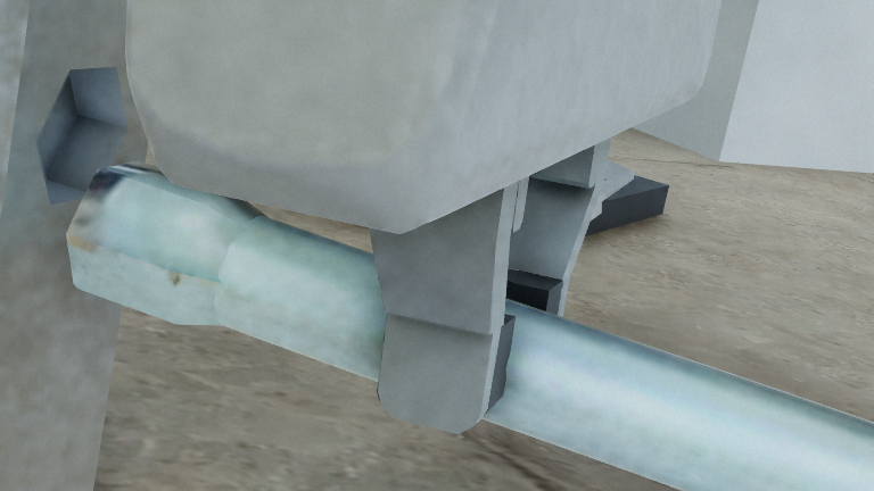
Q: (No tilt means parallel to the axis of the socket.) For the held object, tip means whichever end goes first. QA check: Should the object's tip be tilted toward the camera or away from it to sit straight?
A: The tip should be tilted 4° away from the camera.
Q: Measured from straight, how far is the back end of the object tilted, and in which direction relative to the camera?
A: 4°, away from the camera
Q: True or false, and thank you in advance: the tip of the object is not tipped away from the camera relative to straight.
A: True
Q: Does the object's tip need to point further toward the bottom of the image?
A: Yes
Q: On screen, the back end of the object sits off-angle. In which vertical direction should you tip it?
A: Up
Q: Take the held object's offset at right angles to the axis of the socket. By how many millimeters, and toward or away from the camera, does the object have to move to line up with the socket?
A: 9.2 mm away from the camera.
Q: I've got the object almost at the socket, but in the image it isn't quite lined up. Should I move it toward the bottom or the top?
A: top
